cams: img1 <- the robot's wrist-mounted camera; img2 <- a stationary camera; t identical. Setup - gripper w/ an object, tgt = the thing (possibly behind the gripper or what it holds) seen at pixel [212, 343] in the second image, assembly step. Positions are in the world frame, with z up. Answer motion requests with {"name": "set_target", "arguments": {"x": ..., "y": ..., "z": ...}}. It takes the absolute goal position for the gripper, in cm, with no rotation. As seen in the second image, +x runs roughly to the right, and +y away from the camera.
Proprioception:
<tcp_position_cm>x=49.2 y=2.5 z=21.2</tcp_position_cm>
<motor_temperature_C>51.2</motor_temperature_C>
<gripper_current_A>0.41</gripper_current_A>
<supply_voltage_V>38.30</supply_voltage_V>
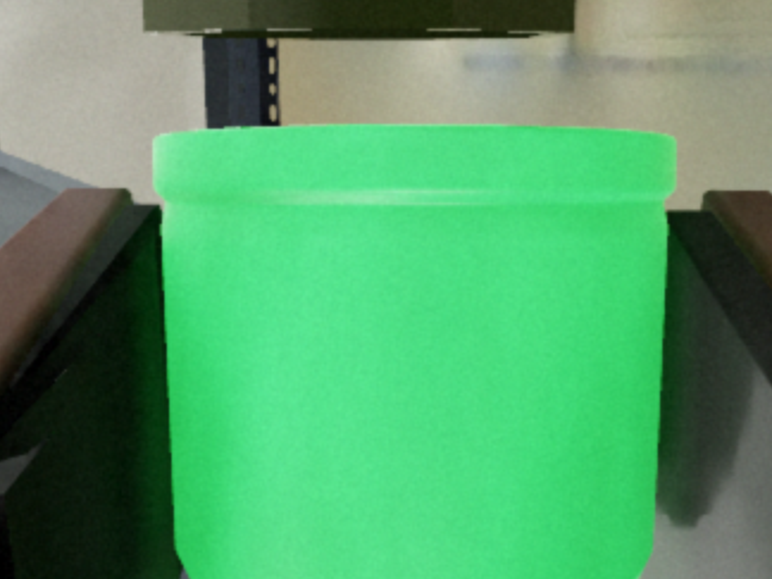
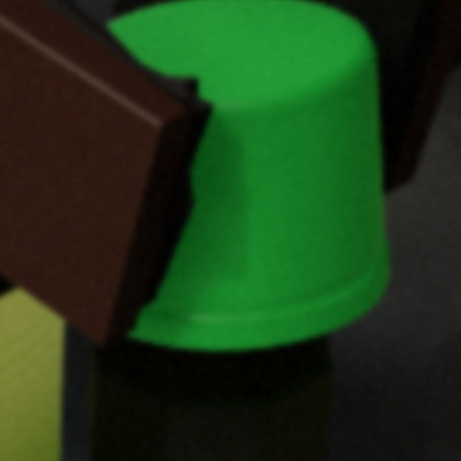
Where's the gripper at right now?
x=49.2 y=2.5 z=21.2

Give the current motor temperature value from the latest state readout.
51.2 C

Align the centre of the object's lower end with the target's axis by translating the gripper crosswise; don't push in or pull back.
{"name": "set_target", "arguments": {"x": 49.0, "y": 2.3, "z": 21.2}}
